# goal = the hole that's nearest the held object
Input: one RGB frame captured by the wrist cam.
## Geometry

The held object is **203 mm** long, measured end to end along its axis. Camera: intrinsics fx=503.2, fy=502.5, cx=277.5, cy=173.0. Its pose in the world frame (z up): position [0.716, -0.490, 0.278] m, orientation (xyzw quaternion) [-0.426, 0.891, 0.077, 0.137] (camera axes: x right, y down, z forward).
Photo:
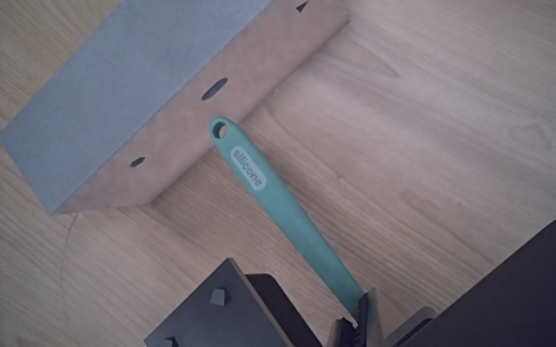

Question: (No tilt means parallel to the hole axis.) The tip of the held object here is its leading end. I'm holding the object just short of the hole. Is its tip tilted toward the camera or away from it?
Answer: Away from the camera.
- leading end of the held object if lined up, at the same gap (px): (231, 111)

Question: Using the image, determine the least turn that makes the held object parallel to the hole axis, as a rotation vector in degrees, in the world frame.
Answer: [0, -15, -5]
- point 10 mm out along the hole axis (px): (227, 105)

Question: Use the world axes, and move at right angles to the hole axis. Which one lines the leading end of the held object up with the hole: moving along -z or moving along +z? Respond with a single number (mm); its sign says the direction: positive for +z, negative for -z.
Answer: -7.3
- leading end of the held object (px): (213, 119)

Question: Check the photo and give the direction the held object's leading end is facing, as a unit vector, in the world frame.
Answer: [0.96, 0.09, -0.25]
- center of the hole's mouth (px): (214, 89)
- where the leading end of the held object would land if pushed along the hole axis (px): (196, 97)
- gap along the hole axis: 13.6 mm

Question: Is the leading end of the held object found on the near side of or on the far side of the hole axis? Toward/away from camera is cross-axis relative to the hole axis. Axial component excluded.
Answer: near side

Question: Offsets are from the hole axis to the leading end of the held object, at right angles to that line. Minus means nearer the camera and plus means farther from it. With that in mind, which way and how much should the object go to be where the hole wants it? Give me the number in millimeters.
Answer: +5.1 mm

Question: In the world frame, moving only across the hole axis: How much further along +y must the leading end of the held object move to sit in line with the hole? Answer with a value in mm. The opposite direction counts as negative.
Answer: -7.2
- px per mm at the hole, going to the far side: 0.8
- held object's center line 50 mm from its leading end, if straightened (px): (279, 206)
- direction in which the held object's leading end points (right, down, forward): [-0.57, -0.70, 0.43]
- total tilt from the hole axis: 16 degrees
